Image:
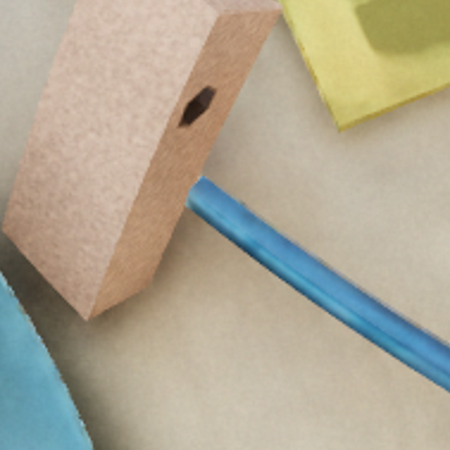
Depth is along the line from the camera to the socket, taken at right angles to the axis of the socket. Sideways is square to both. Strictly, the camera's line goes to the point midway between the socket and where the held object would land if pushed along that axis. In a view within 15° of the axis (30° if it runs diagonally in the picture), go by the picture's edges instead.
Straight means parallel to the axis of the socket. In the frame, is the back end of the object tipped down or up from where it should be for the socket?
up
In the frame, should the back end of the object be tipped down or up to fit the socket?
down
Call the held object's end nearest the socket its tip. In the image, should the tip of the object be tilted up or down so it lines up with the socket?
up
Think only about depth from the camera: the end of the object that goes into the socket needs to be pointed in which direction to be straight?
Toward the camera
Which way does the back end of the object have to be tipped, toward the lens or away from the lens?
Away from the lens
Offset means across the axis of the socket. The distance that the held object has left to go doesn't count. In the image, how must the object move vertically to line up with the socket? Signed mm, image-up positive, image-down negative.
+12.2 mm
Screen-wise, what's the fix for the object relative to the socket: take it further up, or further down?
Take it further up on the screen.
